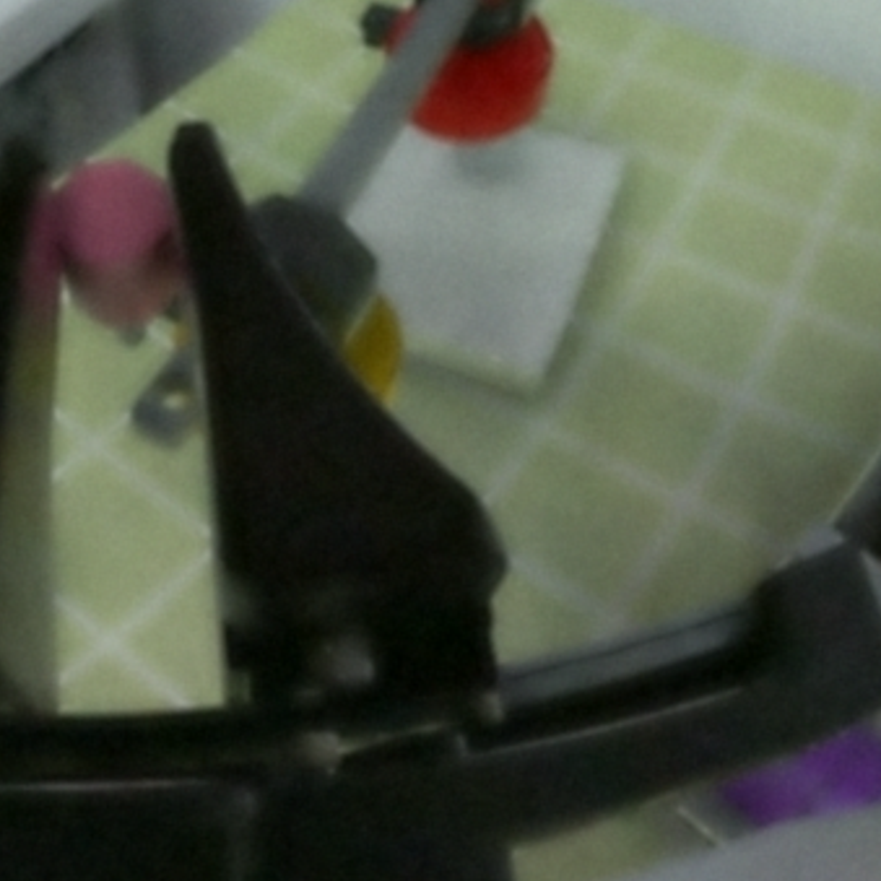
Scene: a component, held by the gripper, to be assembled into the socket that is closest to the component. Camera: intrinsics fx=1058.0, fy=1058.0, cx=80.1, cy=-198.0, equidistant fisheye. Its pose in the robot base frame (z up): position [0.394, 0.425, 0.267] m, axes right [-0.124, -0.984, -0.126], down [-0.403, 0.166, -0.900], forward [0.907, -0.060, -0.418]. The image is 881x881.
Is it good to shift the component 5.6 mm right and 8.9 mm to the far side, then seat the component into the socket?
No. That move goes the wrong way. Tilt the component's upper end 15° to the far side, pivoting on its bottom. Move the component 5.6 mm right and 8.9 mm to the near side. Then push it straight in.

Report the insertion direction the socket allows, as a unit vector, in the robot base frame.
[0.00, 0.00, -1.00]

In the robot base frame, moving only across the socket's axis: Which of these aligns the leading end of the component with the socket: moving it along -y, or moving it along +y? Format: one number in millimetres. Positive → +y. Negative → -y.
-5.1

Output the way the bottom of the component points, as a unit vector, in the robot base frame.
[0.25, -0.01, -0.97]

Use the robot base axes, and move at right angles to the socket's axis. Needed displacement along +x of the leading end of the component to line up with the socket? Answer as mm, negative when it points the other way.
-9.2

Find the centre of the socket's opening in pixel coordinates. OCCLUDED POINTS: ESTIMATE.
(175, 390)

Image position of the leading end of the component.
(133, 342)

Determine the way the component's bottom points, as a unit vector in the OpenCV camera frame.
[0.10, 0.77, 0.63]

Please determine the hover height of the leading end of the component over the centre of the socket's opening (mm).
2.7 mm

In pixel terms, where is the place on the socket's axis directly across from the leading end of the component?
(174, 381)

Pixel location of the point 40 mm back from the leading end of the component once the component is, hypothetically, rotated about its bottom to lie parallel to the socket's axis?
(106, 177)

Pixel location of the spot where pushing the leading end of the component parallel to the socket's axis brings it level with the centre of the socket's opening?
(135, 352)

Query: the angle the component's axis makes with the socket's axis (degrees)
15°
